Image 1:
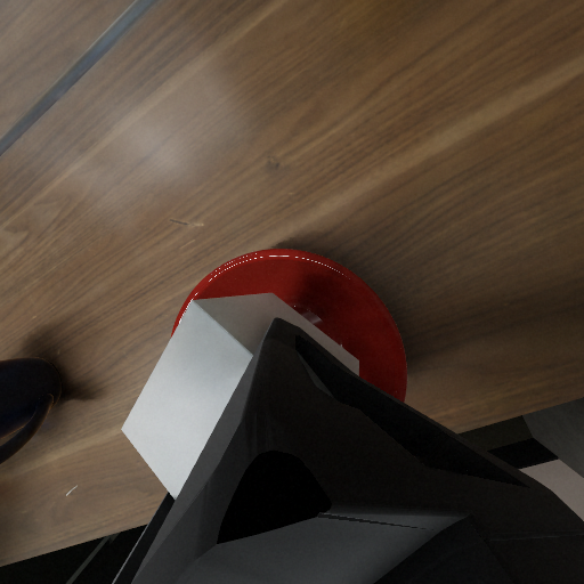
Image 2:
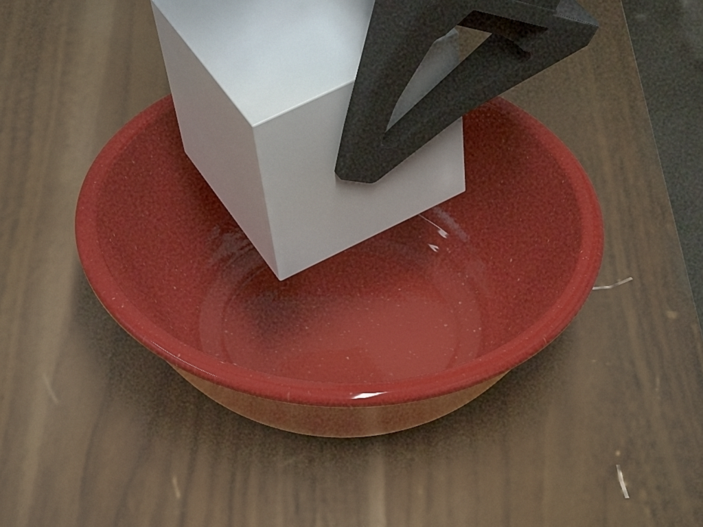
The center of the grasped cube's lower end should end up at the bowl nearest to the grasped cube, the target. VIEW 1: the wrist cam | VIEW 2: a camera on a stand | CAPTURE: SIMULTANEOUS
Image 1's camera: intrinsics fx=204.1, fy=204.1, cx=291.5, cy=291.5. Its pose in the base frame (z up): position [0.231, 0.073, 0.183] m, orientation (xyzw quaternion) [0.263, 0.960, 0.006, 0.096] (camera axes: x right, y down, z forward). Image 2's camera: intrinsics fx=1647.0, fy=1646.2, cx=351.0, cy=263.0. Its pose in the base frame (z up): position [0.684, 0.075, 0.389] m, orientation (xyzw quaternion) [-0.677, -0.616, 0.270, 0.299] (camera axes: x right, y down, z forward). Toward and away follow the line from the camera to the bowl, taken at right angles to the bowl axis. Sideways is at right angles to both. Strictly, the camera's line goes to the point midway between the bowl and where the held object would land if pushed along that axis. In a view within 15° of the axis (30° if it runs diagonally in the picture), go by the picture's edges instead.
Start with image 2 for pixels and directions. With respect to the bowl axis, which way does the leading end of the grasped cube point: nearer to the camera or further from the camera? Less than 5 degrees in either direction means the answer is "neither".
Further
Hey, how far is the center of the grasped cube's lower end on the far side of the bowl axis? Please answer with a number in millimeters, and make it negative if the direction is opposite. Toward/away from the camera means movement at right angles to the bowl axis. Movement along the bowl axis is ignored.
10
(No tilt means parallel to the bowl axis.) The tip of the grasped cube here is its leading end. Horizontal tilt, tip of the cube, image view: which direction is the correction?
Left
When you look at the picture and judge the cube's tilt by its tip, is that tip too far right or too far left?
The tip is too far right.
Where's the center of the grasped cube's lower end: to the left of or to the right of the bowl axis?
Left
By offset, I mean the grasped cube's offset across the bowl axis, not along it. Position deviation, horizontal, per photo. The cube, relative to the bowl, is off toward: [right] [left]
Left
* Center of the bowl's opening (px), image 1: [276, 373]
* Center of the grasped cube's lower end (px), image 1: [283, 364]
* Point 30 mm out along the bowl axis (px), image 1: [262, 398]
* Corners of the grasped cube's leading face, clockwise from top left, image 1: [272, 292], [359, 360], [295, 437], [223, 367]
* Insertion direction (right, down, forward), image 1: [0.18, -0.06, 0.98]
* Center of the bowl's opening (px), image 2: [340, 208]
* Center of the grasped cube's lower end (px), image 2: [322, 171]
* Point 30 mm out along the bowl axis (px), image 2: [340, 132]
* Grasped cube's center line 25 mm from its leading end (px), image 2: [314, 114]
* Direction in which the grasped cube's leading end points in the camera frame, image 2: [0.08, 0.65, 0.76]
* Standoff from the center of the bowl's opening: 7 mm
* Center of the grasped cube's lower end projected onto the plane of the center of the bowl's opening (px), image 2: [322, 188]
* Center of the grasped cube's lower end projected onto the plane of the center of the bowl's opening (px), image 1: [286, 360]
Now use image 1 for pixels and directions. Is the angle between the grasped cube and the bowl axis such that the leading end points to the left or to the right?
Right
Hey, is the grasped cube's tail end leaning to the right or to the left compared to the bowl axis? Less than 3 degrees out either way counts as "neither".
Left
